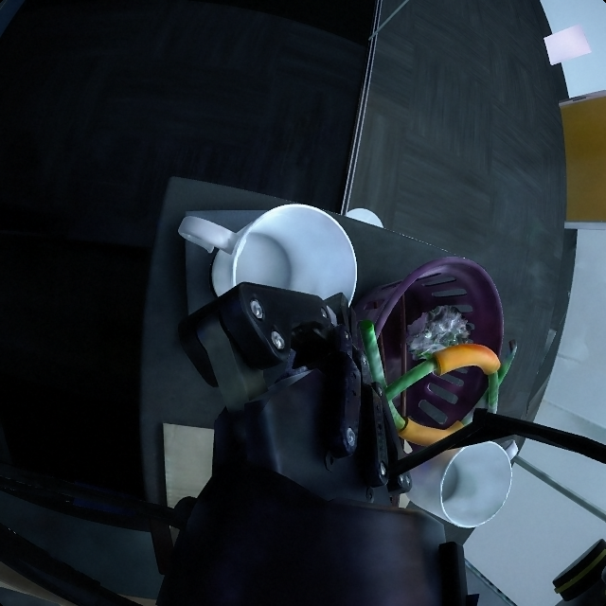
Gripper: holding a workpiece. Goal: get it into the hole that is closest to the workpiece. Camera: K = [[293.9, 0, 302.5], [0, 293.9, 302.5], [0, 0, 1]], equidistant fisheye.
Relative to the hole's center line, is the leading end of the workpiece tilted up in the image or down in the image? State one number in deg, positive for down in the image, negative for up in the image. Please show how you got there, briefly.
Leading end at [251, 273]
50 mm back along its center line: [277, 274]
If it were straight, that would be at [261, 279]
The difference has a component of 4.3 px up in the image
At about 1.62 px/mm, that's 4.3 / 1.62 = 2.7 mm
Its tail end leans asin(2.7 / 50) = 3° that way, so its leading end points down in the image
So: 3
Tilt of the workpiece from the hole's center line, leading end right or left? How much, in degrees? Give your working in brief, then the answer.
Leading end at [251, 273]
50 mm back along its center line: [277, 274]
If it were straight, that would be at [261, 279]
The difference has a component of 16.5 px right
At about 1.6 px/mm, that's 16.5 / 1.6 = 10.3 mm
Its tail end leans asin(10.3 / 50) = 12° that way, so its leading end points left
So: left, 12°
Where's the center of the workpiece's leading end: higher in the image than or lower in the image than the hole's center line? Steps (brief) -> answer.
Leading end at [251, 273], hole at [249, 277]
Gap along the axis ≈ 9.6 mm
Pushed straight in, it lands at [250, 272]
Its miss has a component of 4.3 px up in the image
Scale that way ≈ 1.24 px/mm
Offset = 4.3 / 1.24 = 3.5 mm
So: higher
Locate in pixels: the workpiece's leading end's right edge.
[289, 272]
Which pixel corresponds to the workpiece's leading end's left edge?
[210, 275]
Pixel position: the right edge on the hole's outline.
[290, 275]
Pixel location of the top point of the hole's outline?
[249, 235]
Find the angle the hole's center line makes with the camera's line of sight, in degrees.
8°
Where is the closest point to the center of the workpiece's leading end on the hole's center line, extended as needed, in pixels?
[250, 278]
